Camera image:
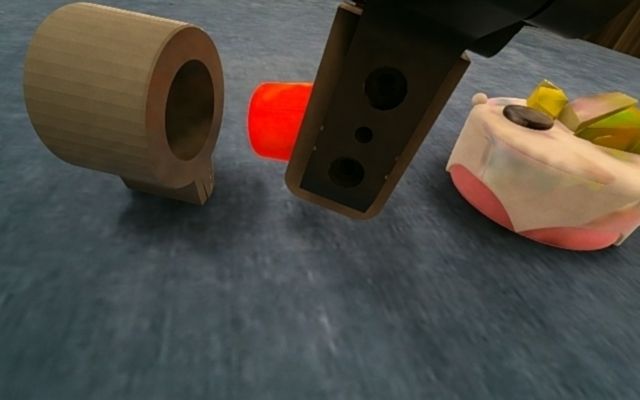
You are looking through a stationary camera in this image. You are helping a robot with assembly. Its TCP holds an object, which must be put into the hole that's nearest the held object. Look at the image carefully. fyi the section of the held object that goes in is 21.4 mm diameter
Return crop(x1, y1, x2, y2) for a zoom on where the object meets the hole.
crop(150, 10, 340, 200)
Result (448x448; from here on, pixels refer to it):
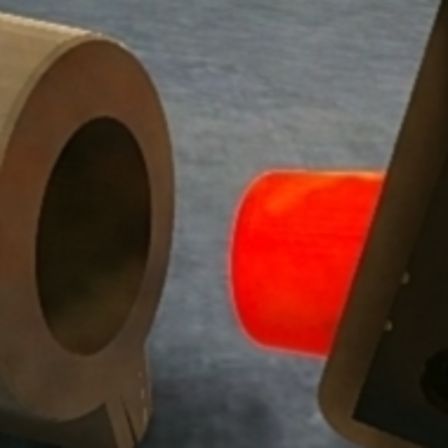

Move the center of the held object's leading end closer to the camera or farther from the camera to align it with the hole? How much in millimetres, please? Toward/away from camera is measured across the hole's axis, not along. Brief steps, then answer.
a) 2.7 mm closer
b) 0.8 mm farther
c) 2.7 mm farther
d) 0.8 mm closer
Leading end at [255, 260], hole at [101, 241]
Gap along the axis ≈ 16.6 mm
Pushed straight in, it lands at [114, 229]
Its miss has a component of 11.2 px farther from the camera
Scale that way ≈ 4.2 px/mm
Offset = 11.2 / 4.2 = 2.7 mm
=> a

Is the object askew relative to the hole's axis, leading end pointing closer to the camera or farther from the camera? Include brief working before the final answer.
If it were straight, the object would be seen about 74° from end-on
It's seen about 71° from end-on
Its back end leans 74 - 71 = 3° closer to the camera, so its leading end points farther from the camera
=> Farther
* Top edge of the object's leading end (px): [260, 173]
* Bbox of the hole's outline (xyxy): [35, 117, 151, 355]
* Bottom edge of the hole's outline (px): [85, 356]
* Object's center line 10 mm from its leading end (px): [342, 268]
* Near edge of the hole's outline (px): [37, 228]
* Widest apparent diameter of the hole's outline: 241 px
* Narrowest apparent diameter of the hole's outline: 113 px
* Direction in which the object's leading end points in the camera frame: [-0.98, -0.12, 0.14]
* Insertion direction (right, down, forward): [-0.97, -0.22, 0.05]
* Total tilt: 8 degrees
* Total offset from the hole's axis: 3.1 mm
